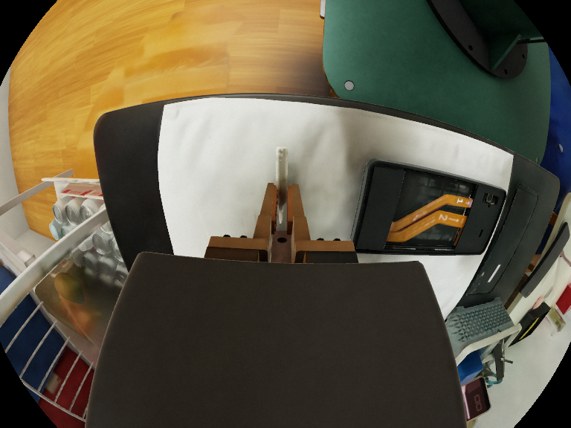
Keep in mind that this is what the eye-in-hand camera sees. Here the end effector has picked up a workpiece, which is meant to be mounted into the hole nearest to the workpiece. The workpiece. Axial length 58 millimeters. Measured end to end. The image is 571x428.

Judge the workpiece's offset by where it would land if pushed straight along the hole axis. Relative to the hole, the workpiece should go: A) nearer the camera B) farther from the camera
A
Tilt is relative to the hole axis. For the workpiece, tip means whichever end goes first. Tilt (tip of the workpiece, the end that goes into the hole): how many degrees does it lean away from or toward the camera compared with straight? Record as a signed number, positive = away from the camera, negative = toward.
-16°
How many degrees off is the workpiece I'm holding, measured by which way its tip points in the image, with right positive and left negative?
-10°
